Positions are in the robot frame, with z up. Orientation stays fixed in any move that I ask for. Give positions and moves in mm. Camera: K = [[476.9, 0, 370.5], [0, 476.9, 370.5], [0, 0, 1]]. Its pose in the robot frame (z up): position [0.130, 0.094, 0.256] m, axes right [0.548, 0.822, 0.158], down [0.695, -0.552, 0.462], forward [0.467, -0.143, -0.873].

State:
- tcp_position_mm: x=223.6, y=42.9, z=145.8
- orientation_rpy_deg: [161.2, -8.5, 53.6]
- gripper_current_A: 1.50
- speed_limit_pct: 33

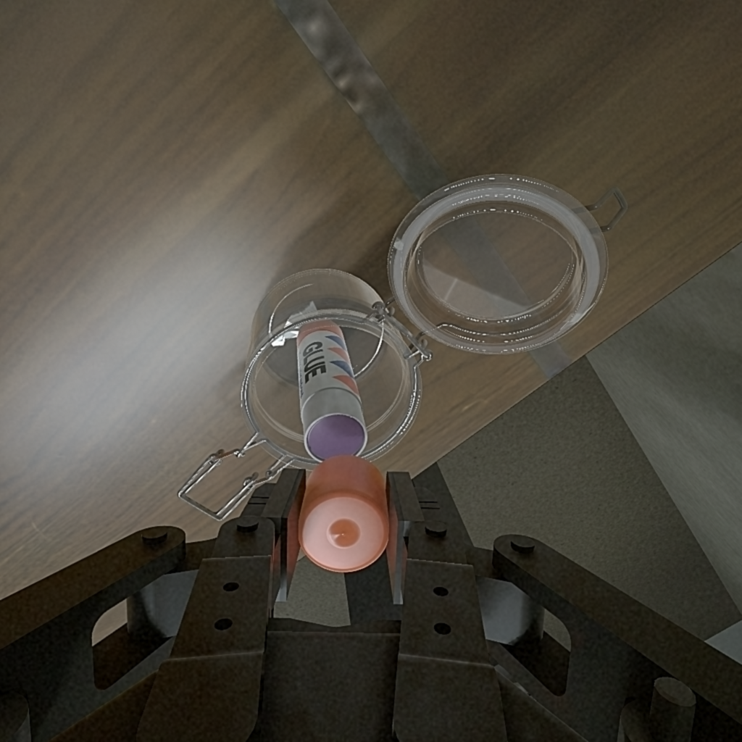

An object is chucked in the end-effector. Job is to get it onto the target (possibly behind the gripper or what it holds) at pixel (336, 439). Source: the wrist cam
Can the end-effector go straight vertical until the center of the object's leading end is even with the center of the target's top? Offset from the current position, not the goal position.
x=0.0, y=0.0, z=-30.5

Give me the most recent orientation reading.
[161.2, -8.5, 53.6]

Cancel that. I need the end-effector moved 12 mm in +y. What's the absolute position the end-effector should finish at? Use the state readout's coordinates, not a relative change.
x=223.6, y=54.9, z=145.8
